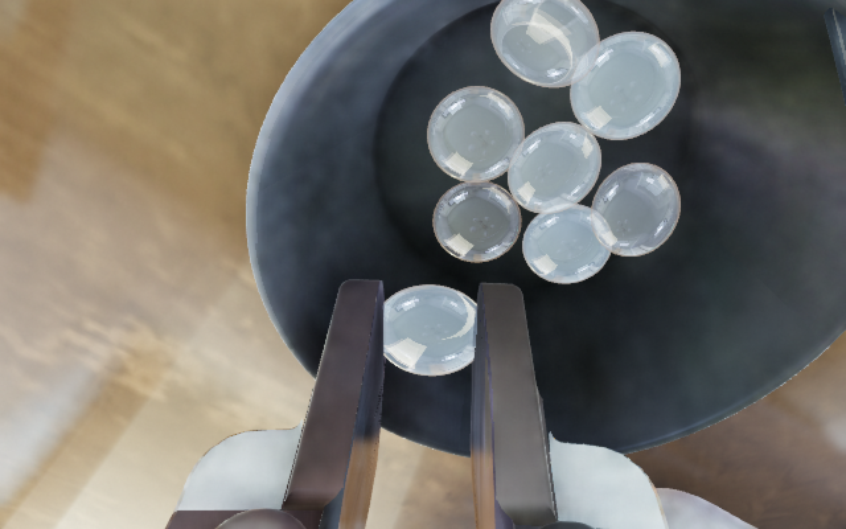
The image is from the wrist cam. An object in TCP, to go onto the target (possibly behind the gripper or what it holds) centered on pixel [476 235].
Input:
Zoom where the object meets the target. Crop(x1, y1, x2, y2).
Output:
crop(330, 180, 550, 400)
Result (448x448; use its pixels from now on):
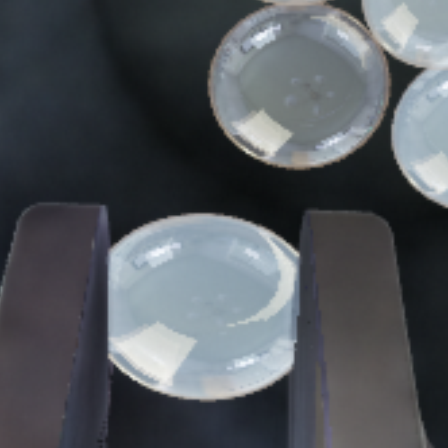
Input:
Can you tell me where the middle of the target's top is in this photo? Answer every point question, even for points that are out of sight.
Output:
[298, 113]
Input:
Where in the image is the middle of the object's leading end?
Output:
[205, 278]
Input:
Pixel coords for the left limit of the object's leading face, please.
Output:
[100, 273]
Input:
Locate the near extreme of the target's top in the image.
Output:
[303, 63]
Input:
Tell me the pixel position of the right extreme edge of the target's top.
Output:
[354, 117]
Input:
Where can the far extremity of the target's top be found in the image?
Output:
[293, 161]
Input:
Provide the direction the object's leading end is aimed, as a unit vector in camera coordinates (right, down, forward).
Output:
[0.05, -0.66, 0.75]
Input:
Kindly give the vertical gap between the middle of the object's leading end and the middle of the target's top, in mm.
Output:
24 mm
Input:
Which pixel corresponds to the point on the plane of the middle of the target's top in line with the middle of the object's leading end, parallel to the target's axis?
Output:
[224, 134]
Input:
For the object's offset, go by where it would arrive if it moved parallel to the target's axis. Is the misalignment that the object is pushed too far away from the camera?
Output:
Yes
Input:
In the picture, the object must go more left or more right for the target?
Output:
More right
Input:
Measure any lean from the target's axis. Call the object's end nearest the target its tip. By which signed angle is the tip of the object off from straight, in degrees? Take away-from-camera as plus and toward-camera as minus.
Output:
-8°
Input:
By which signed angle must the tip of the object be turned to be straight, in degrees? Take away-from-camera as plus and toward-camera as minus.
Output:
+8°
